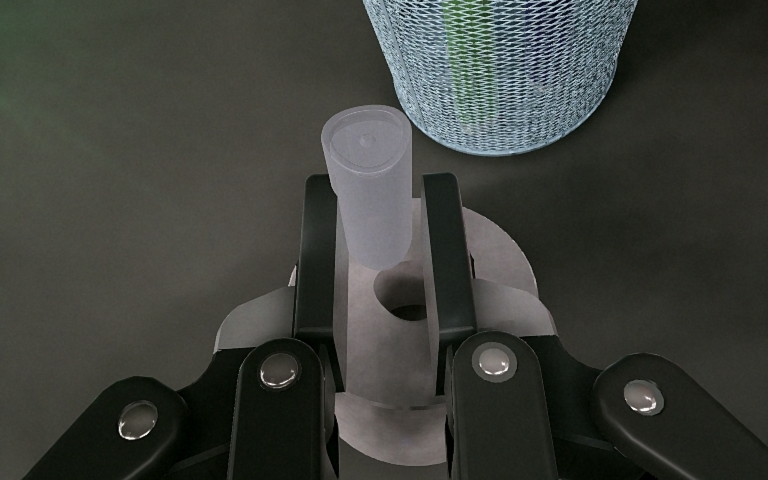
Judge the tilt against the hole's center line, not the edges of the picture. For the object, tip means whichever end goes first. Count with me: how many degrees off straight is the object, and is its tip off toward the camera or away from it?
9 degrees, away from the camera.
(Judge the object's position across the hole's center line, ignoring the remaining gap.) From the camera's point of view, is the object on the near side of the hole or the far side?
The far side.
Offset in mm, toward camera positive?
-2.6 mm
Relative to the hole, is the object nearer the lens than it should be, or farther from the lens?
Farther
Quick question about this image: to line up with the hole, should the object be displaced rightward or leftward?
It should be displaced rightward.
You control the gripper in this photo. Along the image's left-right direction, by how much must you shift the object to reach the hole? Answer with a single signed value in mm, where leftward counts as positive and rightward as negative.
-6.6 mm
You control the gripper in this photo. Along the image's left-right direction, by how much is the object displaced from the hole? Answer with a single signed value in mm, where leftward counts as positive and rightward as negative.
+6.6 mm
